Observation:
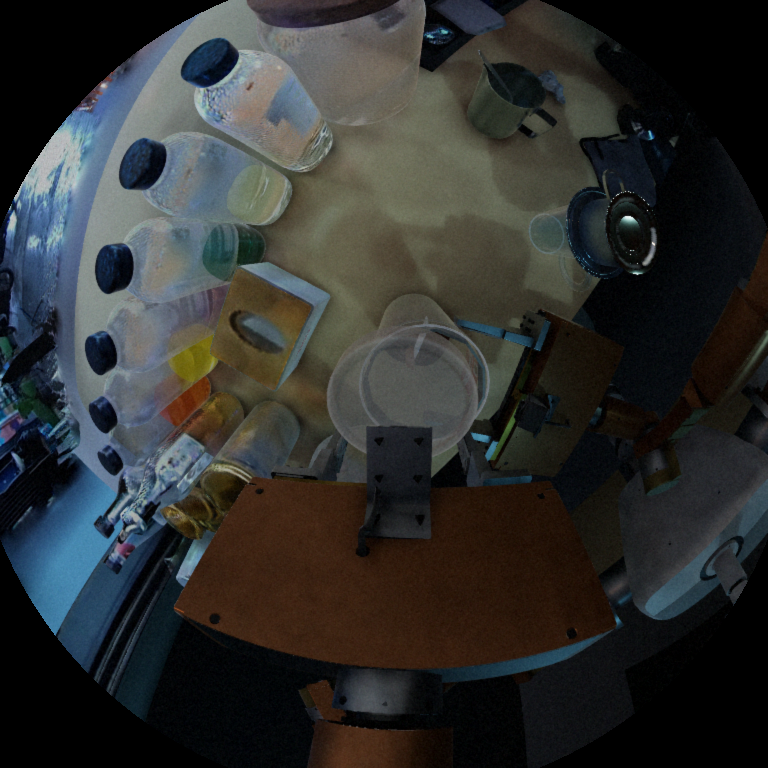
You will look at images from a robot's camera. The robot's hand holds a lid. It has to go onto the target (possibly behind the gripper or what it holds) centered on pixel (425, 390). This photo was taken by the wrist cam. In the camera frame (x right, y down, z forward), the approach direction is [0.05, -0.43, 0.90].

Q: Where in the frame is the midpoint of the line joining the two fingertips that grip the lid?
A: (402, 434)
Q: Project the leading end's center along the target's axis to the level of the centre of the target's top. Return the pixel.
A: (402, 388)
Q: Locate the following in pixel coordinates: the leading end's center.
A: (402, 394)
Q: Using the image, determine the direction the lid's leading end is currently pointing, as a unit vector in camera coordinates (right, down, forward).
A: [0.08, -0.51, 0.86]
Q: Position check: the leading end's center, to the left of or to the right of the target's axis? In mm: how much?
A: 16.2 mm left
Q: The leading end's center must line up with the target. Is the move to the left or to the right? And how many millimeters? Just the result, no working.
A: 16.2 mm right
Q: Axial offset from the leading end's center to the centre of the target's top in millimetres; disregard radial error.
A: 8.3 mm
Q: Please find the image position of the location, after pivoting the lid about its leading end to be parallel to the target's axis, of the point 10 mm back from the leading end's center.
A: (402, 401)
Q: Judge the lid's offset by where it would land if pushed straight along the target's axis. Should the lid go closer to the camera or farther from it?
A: Farther
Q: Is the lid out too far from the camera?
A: No
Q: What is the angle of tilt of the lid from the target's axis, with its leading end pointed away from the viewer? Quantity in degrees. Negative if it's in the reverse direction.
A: -4
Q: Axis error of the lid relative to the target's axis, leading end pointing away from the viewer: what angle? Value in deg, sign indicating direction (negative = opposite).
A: -4
